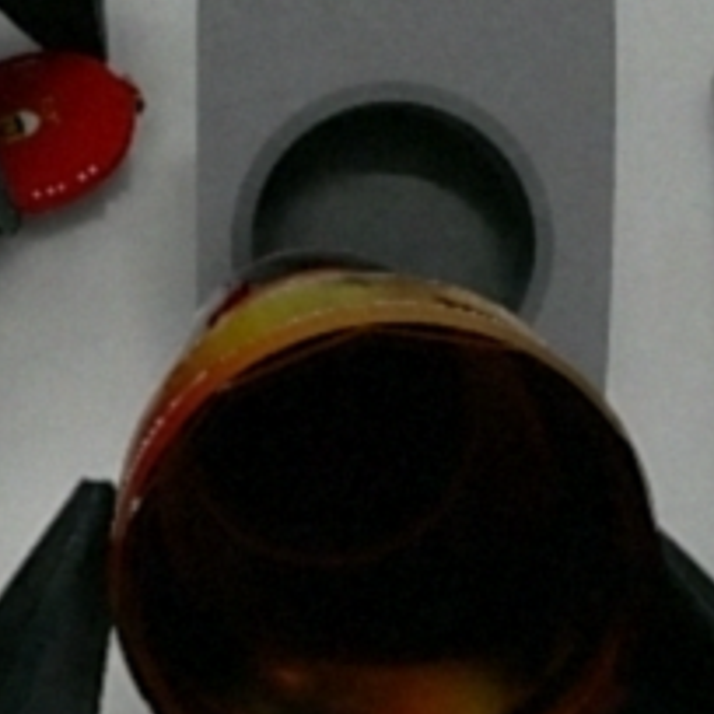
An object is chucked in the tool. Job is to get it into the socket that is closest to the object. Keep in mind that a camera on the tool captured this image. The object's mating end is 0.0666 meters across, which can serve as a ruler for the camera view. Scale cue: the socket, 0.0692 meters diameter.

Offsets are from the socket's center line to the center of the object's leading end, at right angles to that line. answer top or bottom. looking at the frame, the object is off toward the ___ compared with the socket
bottom
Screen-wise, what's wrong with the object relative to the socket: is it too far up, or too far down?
It's too far down on the screen.
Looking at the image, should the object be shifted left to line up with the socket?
No
